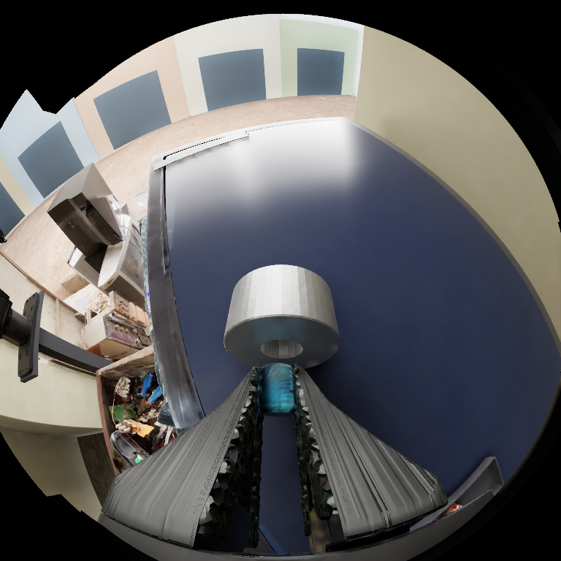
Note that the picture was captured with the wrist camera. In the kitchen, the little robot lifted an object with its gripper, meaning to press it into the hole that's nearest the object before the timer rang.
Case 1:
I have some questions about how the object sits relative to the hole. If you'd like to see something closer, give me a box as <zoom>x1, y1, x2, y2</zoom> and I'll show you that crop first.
<zoom>200, 320, 320, 440</zoom>
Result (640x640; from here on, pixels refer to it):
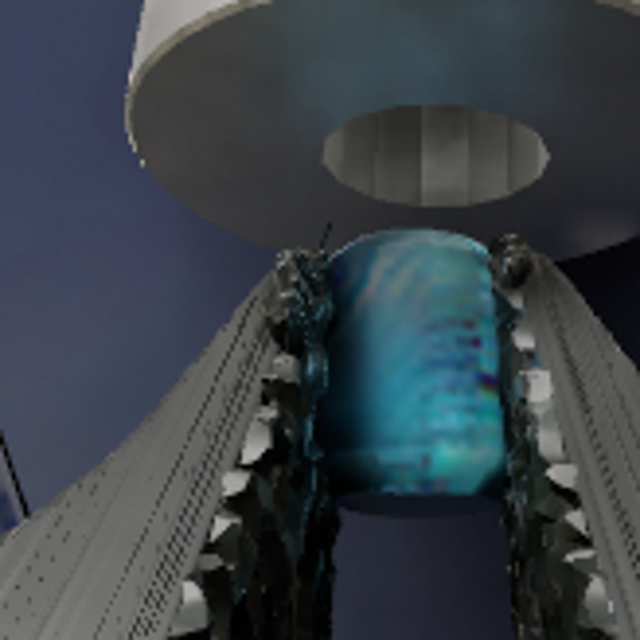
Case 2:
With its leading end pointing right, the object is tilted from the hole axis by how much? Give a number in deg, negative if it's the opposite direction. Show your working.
Leading end at (415, 257)
20 mm back along its center line: (413, 481)
If it were straight, that would be at (412, 481)
The difference has a component of 1.7 px right
At about 12.81 px/mm, that's 1.7 / 12.81 = 0.1 mm
Its back end leans asin(0.1 / 20) = 0° that way
Answer: 0
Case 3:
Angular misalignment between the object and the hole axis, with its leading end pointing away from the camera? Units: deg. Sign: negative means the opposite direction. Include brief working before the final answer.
If it were straight, the object would be seen about 67° from end-on
It's seen about 66° from end-on
Its back end leans 67 - 66 = 1° towards the camera, so its leading end points away from the camera
Answer: 1
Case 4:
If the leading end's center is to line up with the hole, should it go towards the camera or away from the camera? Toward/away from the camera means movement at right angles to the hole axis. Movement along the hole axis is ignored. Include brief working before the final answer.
Leading end at (415, 257), hole at (435, 159)
Gap along the axis ≈ 10.8 mm
Pushed straight in, it lands at (417, 150)
Its miss has a component of 9.5 px towards the camera
Scale that way ≈ 5.07 px/mm
Offset = 9.5 / 5.07 = 1.9 mm
Answer: Away
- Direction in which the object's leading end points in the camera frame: [0.00, -0.69, 0.72]
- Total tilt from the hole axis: 1°
